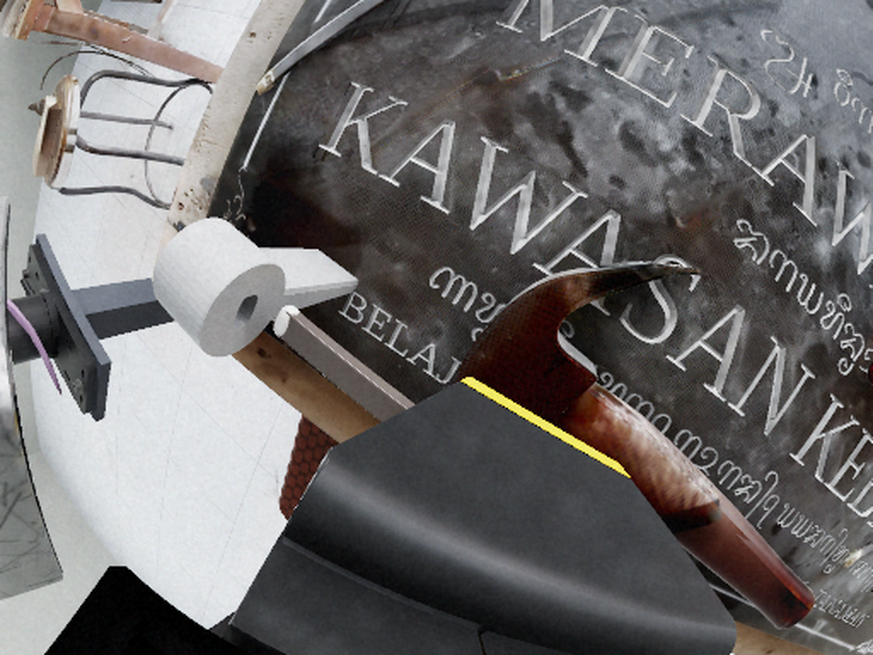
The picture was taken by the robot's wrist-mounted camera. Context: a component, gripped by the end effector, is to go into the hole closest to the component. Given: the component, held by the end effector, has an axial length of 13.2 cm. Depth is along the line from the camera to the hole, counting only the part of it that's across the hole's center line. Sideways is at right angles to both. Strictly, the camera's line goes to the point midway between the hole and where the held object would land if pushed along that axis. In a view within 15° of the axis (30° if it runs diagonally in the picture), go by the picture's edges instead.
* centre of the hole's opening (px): (245, 312)
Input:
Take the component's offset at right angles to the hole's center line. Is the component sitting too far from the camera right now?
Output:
Yes
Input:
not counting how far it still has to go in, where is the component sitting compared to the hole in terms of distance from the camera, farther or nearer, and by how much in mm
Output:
farther, 2 mm
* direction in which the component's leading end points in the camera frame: [-0.80, -0.58, 0.16]
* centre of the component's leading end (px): (280, 317)
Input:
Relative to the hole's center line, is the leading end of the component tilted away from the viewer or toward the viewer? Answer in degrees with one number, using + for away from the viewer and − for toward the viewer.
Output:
+2
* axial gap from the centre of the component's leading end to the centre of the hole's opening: 0.9 cm
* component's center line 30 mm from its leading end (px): (362, 384)
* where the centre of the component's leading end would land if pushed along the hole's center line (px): (261, 299)
